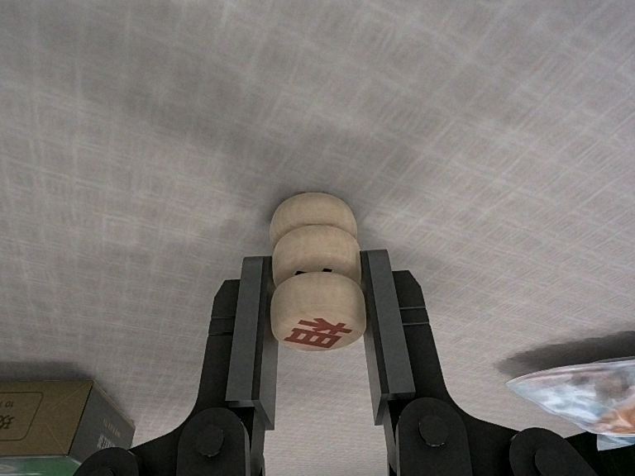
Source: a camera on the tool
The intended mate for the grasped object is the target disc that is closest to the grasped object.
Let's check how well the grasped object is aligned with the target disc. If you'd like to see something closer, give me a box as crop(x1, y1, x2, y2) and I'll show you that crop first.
crop(230, 200, 400, 370)
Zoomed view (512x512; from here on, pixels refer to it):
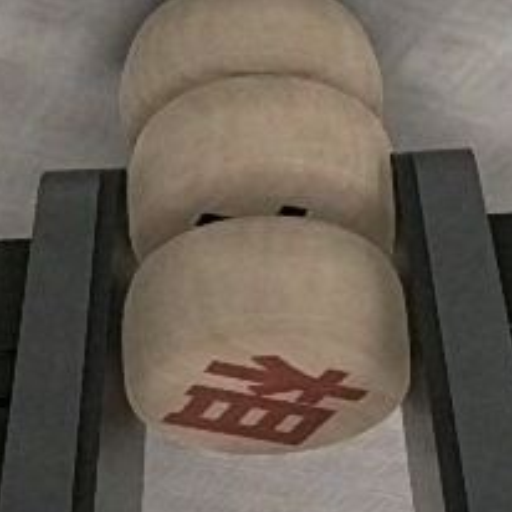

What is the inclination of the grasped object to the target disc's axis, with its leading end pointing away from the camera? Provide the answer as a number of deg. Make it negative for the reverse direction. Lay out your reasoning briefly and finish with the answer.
Leading end at (263, 286)
10 mm back along its center line: (268, 391)
If it were straight, that would be at (268, 392)
The difference has a component of 1.0 px nearer to the camera
At about 5.53 px/mm, that's 1.0 / 5.53 = 0.2 mm
Its tail end leans asin(0.2 / 10) = 1° that way, so its leading end points further from the camera
=> 1

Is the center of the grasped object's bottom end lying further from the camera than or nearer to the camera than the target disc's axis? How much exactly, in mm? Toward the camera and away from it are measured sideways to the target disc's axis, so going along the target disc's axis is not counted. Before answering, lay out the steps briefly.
Leading end at (263, 286), target disc at (266, 250)
Gap along the axis ≈ 2.1 mm
Pushed straight on, it lands at (262, 265)
Its miss has a component of 15.2 px further from the camera
Scale that way ≈ 6.16 px/mm
Offset = 15.2 / 6.16 = 2.5 mm
=> further, 2.5 mm

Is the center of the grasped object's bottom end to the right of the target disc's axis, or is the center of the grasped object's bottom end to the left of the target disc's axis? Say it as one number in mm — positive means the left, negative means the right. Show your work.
Leading end at (263, 286), target disc at (266, 250)
Gap along the axis ≈ 2.1 mm
Pushed straight on, it lands at (262, 265)
Its miss has a component of 4.1 px to the left
Scale that way ≈ 11.46 px/mm
Offset = 4.1 / 11.46 = 0.4 mm
=> 0.4
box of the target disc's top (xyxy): [133, 171, 398, 316]
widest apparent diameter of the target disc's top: 266 px
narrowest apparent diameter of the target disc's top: 145 px
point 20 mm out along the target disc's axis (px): (276, 473)
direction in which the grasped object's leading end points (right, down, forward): [-0.04, -0.76, 0.64]
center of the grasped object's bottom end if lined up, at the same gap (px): (267, 271)
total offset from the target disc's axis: 2.5 mm
